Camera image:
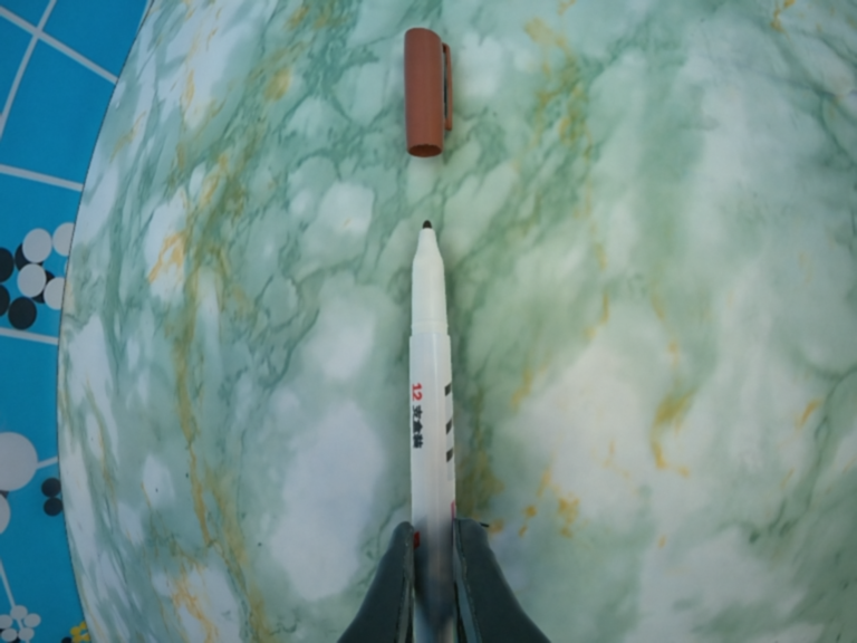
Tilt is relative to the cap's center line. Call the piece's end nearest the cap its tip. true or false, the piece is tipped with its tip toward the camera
false
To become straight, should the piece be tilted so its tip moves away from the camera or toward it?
It should be tilted so its tip moves toward the camera.
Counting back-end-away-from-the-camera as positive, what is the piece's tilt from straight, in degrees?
-15 degrees
